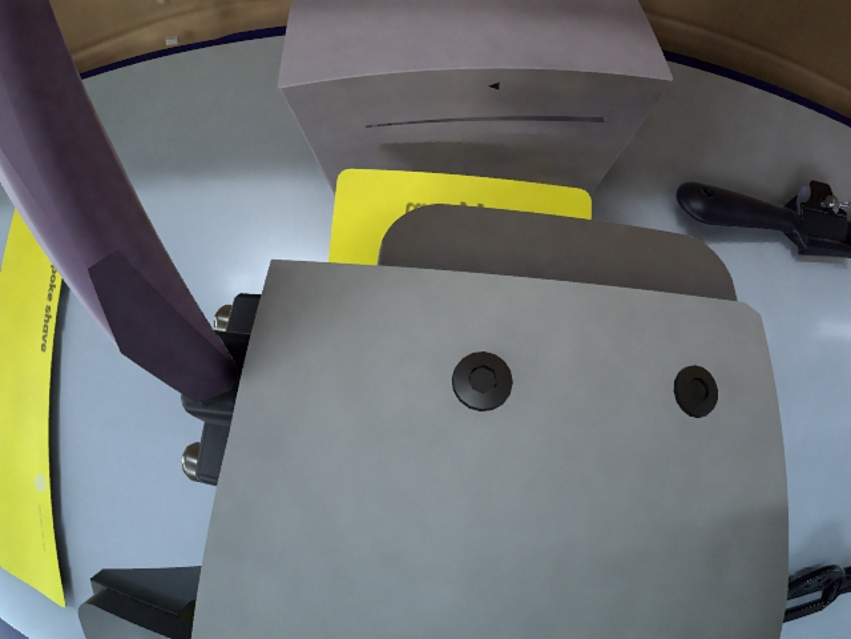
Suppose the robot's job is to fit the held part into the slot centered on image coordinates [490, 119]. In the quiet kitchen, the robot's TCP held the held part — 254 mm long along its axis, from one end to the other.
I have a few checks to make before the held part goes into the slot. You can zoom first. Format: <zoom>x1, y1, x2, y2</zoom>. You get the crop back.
<zoom>140, 0, 650, 510</zoom>
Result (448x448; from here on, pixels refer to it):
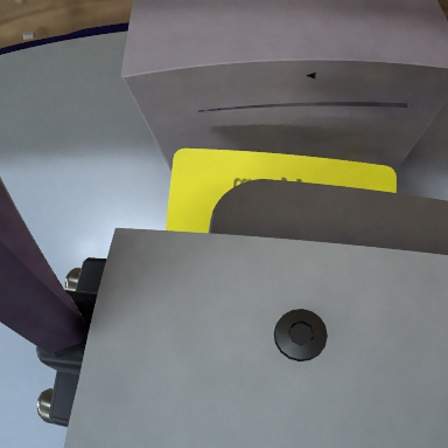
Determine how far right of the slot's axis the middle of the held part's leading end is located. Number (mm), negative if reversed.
-9.0
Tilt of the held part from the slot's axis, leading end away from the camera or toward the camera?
Toward
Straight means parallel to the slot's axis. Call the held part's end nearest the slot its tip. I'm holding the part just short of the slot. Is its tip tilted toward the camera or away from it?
Toward the camera.
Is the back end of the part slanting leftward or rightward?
It slants leftward.
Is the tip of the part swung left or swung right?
It's swung right.
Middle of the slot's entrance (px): (307, 104)
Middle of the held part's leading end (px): (286, 154)
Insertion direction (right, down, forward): [-0.06, -0.99, 0.16]
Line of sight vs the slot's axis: 55.7°
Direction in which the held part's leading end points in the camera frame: [0.08, -1.00, -0.02]
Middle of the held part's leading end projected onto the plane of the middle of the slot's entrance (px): (281, 105)
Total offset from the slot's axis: 9.1 mm
